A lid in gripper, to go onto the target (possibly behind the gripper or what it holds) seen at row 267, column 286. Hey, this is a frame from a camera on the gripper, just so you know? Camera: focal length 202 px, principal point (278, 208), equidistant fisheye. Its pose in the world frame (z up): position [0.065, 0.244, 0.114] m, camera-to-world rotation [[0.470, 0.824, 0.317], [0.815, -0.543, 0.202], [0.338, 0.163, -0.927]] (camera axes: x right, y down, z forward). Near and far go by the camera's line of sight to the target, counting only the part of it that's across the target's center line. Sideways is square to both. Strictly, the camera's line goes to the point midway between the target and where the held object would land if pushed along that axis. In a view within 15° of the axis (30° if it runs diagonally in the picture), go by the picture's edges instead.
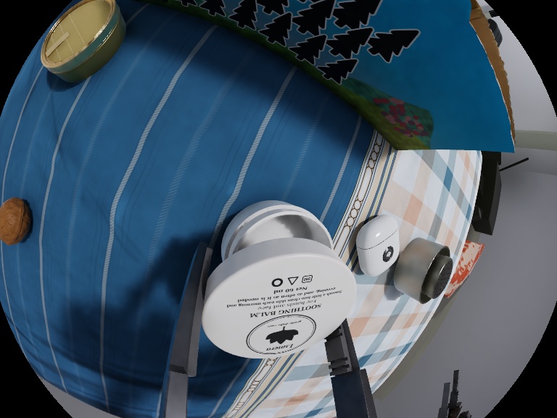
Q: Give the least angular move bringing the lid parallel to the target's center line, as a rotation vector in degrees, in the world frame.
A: [-10, -7, 0]

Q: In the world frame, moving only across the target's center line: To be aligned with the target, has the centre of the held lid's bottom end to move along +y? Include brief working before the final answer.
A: Move right ≈ 14.2 mm, along [-0.02, 1.00, 0.00]
Move farther from the camera ≈ 1.8 mm, along [1.00, 0.02, 0.00]
y: 14.2 × 1.0 + 1.8 × 0.02 = 14.2 mm
=> Yes

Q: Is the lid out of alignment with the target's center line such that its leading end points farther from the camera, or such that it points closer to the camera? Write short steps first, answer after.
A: If it were straight, the lid would be seen about 41° from end-on
It's seen about 49° from end-on
Its tail end leans 49 - 41 = 8° farther from the camera, so its leading end points closer to the camera
=> Closer

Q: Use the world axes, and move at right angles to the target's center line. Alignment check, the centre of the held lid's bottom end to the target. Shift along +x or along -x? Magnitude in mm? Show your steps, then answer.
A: Move right ≈ 14.2 mm, along [-0.02, 1.00, 0.00]
Move farther from the camera ≈ 1.8 mm, along [1.00, 0.02, 0.00]
x: 14.2 × -0.02 + 1.8 × 1.0 = 1.5 mm
=> +x, 1.5 mm

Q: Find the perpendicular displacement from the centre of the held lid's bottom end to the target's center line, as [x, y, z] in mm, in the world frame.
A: [1.5, 14.3, 0.0]
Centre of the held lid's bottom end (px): (278, 301)
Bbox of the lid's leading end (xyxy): [202, 237, 344, 341]
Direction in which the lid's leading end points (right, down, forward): [-0.25, -0.35, 0.90]
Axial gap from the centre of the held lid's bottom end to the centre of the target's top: 22.1 mm
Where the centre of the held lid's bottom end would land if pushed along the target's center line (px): (264, 279)
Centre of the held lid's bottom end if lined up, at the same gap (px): (304, 286)
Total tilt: 12°
